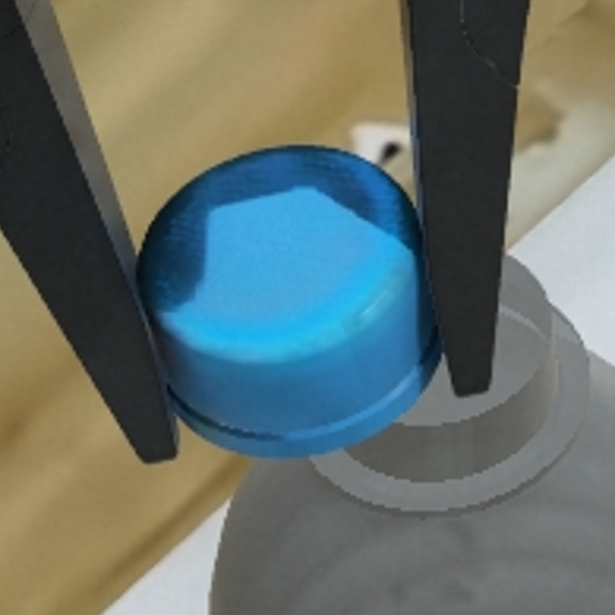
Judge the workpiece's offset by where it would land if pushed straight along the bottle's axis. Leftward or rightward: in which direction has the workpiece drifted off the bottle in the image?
Leftward
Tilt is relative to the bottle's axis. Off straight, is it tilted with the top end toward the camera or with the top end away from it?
Top away
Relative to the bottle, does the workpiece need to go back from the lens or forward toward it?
Back from the lens, 1.1 mm.
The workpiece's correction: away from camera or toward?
Away from the camera.
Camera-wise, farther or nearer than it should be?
Nearer
